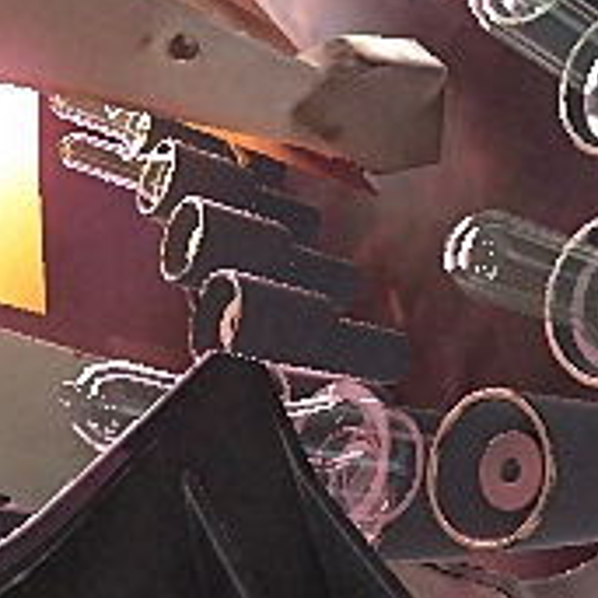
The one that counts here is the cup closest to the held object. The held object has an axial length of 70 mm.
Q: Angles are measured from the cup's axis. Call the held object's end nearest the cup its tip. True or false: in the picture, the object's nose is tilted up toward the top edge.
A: False

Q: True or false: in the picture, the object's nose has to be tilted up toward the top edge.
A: True

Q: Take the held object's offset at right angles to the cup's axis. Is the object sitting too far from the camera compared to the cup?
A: Yes

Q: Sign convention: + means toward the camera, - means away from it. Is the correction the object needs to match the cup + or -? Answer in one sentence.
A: The correction is +.

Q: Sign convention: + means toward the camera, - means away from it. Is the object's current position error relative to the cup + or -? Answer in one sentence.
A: The error is -.
